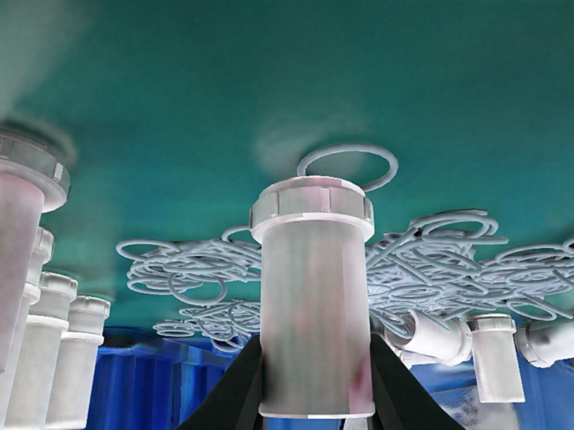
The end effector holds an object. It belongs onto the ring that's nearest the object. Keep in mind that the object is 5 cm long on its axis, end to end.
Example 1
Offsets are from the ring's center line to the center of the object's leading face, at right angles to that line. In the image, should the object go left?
No

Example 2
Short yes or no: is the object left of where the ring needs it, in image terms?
Yes

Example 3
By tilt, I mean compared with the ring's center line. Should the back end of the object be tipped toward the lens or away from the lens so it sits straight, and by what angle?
Toward the lens, 2°

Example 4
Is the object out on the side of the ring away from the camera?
Yes
